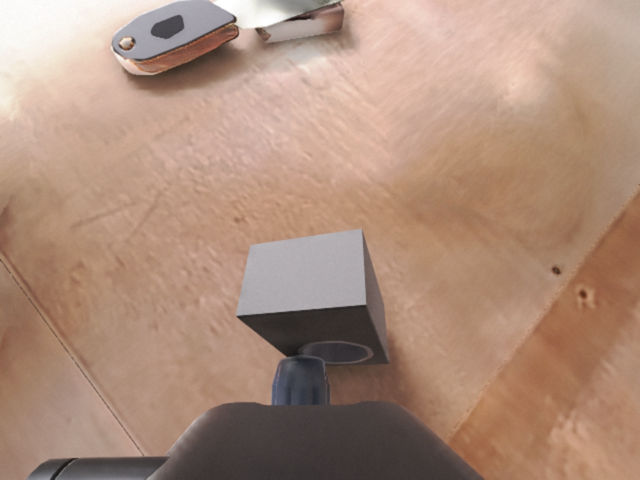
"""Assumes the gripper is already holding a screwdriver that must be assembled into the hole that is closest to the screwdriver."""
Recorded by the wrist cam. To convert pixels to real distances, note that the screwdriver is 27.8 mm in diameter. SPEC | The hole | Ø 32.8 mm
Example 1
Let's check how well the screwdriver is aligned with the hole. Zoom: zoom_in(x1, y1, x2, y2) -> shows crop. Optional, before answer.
zoom_in(130, 230, 380, 480)
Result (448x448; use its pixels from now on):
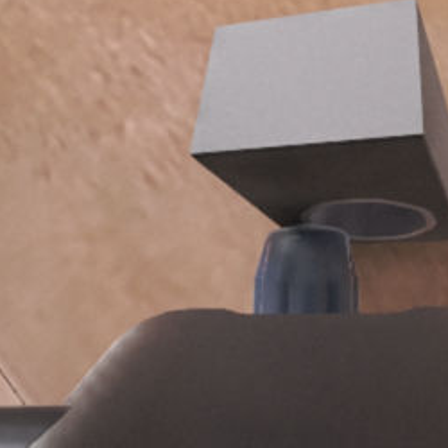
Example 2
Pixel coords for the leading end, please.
(307, 223)
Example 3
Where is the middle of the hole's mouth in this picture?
(368, 221)
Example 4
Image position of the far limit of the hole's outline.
(365, 237)
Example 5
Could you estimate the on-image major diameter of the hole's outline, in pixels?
118 px
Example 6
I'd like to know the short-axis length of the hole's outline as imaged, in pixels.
35 px
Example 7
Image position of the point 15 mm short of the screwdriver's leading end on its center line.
(306, 282)
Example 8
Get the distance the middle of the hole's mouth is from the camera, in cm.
17.0 cm
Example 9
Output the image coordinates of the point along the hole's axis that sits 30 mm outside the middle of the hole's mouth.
(367, 341)
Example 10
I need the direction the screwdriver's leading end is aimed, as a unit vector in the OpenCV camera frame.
[0.00, -0.94, 0.35]
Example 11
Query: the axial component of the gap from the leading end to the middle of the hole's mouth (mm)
2.0 mm
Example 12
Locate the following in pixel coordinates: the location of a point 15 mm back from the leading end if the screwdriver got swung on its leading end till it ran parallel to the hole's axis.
(303, 281)
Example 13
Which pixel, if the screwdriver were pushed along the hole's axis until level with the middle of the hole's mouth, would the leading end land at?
(308, 215)
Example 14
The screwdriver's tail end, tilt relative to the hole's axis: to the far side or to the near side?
far side
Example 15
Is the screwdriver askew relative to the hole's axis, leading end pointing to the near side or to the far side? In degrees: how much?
near side, 16°
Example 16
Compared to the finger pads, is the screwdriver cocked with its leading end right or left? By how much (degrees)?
0°
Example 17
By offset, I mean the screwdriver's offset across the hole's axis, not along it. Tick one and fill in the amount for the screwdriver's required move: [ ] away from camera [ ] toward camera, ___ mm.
Away from camera, 2.7 mm
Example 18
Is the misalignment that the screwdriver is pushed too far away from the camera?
No
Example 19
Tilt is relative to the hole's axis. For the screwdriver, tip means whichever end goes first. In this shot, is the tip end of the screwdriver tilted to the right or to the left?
It's tilted to the left.
